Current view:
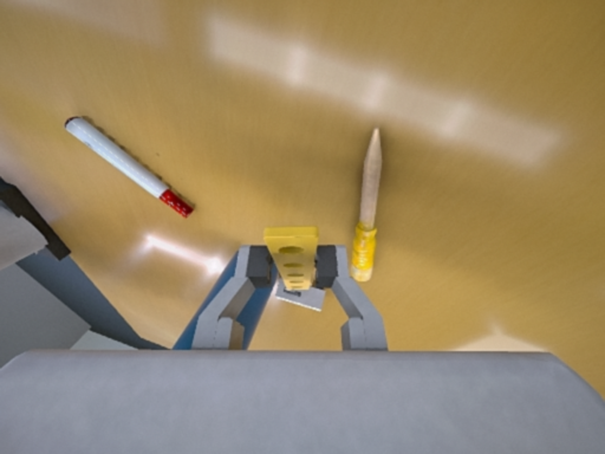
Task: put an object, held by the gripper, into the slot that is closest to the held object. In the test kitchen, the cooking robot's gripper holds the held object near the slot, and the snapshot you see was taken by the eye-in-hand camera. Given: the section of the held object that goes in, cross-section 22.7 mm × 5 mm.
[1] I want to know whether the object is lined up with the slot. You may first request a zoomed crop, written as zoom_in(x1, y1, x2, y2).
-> zoom_in(250, 240, 370, 360)
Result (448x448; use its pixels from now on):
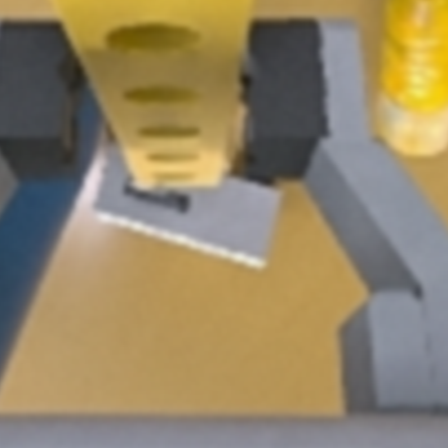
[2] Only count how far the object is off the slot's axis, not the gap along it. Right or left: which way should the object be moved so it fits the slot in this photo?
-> left
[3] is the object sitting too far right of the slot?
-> yes
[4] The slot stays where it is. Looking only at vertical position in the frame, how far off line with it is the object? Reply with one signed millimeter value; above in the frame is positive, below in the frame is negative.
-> -3.6 mm
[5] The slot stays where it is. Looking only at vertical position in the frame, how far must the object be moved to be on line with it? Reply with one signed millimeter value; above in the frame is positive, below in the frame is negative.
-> +3.6 mm
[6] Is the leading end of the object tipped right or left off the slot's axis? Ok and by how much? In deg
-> 1° left
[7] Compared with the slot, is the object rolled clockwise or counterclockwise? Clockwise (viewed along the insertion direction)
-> Counterclockwise
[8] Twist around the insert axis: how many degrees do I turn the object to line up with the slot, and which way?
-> 16°, clockwise
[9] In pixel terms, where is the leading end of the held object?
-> (177, 176)
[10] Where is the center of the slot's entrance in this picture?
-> (156, 195)
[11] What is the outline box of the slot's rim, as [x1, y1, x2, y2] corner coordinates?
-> [122, 177, 191, 213]
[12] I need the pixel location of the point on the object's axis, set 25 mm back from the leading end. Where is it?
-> (176, 162)
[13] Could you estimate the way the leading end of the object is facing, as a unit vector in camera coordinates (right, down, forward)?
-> [-0.01, 0.40, 0.92]
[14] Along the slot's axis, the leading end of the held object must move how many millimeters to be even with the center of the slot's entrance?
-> Unclear when looking along the axis: roughly 55 to 86 mm. A side view would help.
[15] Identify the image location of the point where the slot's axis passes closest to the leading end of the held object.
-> (145, 163)
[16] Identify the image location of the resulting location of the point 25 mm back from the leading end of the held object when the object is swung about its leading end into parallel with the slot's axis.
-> (174, 160)
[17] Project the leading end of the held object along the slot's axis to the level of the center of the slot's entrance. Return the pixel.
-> (182, 205)
